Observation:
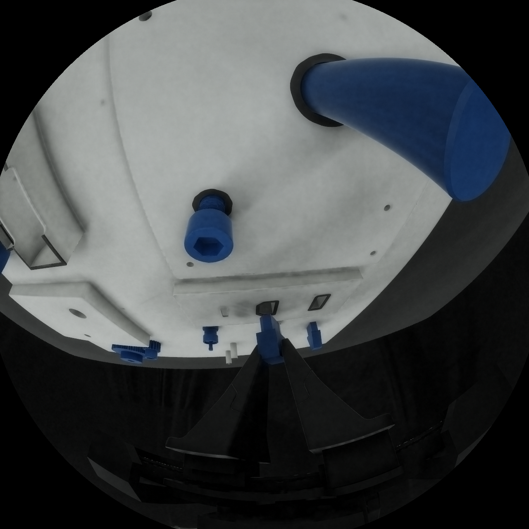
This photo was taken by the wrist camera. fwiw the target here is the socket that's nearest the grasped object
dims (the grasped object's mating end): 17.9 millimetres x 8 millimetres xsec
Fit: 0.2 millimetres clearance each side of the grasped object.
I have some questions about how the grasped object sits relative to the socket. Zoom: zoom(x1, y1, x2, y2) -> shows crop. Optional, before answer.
zoom(230, 290, 340, 400)
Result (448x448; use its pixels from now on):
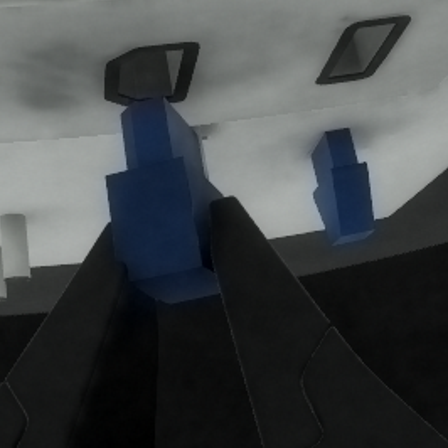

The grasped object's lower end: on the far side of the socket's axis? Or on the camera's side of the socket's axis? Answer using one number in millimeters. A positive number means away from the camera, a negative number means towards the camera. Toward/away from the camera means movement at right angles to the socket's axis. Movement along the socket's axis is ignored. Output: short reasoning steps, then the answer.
Leading end at (157, 122), socket at (149, 78)
Gap along the axis ≈ 7.1 mm
Pushed straight in, it lands at (151, 82)
Its miss has a component of 4.2 px away from the camera
Scale that way ≈ 2.51 px/mm
Offset = 4.2 / 2.51 = 1.7 mm
Answer: 1.7

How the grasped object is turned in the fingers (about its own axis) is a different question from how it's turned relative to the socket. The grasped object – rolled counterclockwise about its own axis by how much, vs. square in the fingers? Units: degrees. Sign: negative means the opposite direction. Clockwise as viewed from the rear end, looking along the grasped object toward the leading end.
7

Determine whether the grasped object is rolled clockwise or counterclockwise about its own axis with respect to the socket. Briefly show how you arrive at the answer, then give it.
Across its leading end, its midline runs from (134, 128) to (181, 115)
Matched to the socket, that would run from (133, 124) to (182, 119)
So it's rolled about 22° counterclockwise
Answer: Counterclockwise

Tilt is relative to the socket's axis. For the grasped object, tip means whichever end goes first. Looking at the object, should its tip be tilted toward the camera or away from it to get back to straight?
toward

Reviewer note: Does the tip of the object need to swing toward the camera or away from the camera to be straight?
The tip needs to swing 3° toward the camera.
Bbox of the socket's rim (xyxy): [119, 50, 182, 101]
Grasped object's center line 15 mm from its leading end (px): (171, 210)
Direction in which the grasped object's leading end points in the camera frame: [-0.13, -0.75, 0.65]
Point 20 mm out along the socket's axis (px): (167, 195)
